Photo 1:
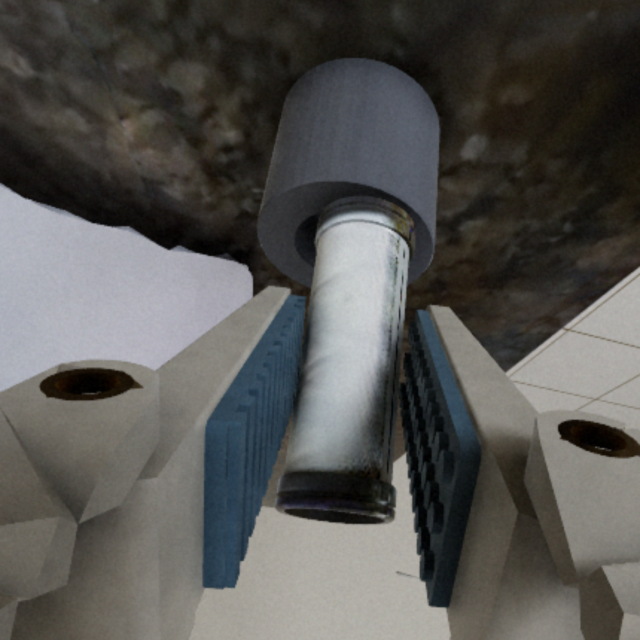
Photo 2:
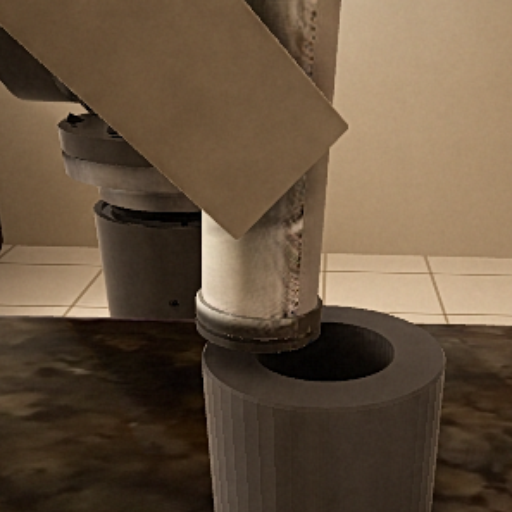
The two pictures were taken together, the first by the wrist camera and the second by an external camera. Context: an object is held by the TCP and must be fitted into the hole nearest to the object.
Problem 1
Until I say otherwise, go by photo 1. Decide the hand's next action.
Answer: Tilt the object's tail end 4° to the near side, pivoting on its leading end. Shift the object 4.0 mm left and 10.3 mm to the far side. Then push it straight in.
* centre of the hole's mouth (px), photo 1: (345, 247)
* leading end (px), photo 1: (366, 227)
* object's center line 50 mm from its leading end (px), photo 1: (341, 466)
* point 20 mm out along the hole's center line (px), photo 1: (335, 323)
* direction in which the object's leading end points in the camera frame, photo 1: [0.08, -0.93, 0.37]
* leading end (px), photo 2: (259, 329)
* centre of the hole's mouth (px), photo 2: (325, 349)
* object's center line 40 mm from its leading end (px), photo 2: (269, 61)
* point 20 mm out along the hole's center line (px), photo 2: (326, 229)
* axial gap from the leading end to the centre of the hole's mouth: 2.4 mm
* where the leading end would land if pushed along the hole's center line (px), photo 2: (260, 342)
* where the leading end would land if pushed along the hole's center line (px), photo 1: (367, 218)
